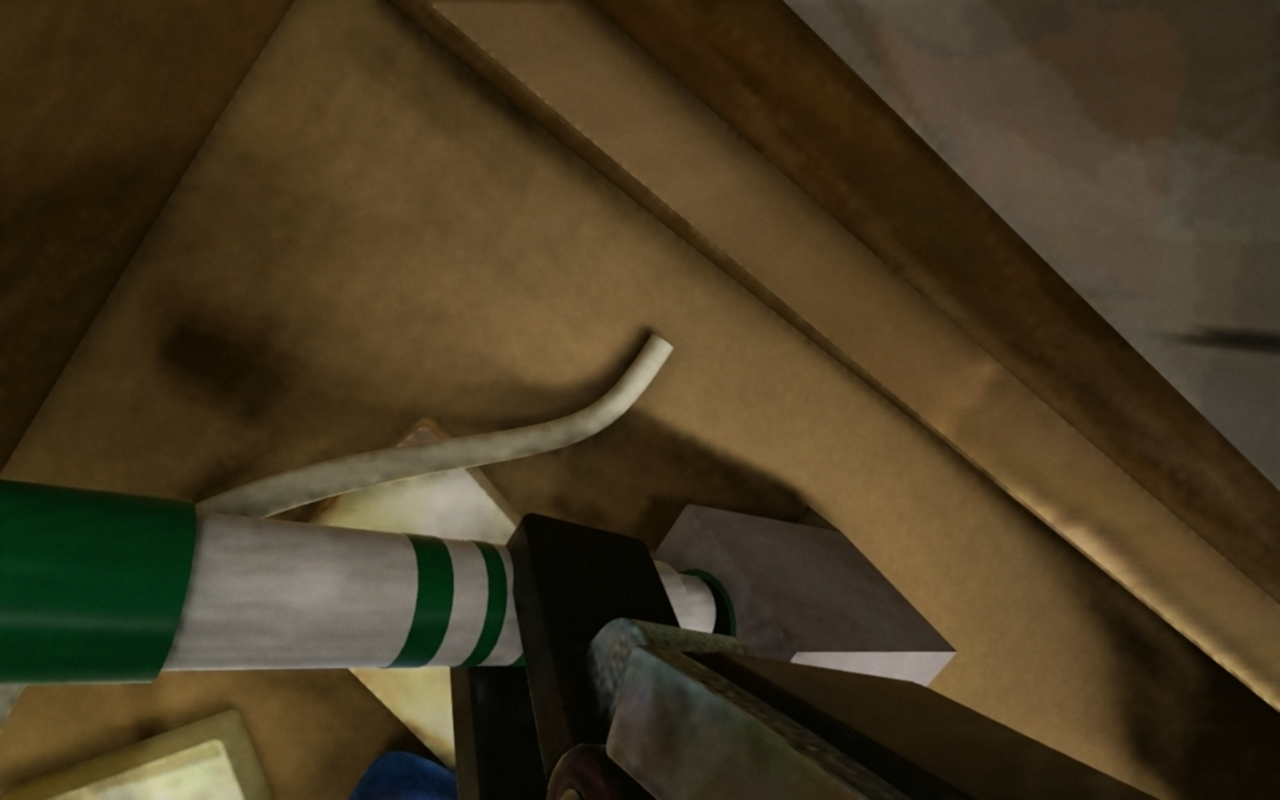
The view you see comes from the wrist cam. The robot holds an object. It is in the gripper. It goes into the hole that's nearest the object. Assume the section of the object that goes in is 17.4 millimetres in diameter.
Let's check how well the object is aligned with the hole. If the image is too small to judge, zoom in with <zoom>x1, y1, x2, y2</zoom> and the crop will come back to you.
<zoom>330, 350, 780, 800</zoom>
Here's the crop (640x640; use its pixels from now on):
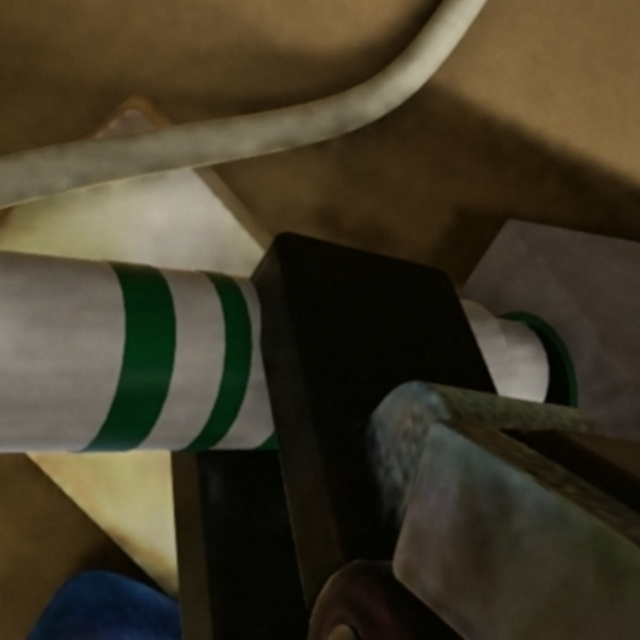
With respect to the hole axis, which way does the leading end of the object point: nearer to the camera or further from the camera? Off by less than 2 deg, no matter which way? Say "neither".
neither
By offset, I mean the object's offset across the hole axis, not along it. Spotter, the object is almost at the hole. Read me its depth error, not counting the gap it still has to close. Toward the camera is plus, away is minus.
+1.6 mm
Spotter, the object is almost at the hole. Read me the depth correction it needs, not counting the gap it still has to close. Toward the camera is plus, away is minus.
-1.6 mm
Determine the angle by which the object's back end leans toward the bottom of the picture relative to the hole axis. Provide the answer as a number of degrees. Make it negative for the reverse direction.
0
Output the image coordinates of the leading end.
[511, 373]
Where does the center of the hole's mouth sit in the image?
[515, 395]
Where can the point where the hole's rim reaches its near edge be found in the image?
[570, 398]
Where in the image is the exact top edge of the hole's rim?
[516, 321]
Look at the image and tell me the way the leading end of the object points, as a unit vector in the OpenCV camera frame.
[0.75, 0.22, 0.63]
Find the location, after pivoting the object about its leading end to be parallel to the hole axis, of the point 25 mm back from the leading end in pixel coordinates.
[356, 366]
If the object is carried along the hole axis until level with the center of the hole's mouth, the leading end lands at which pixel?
[524, 374]
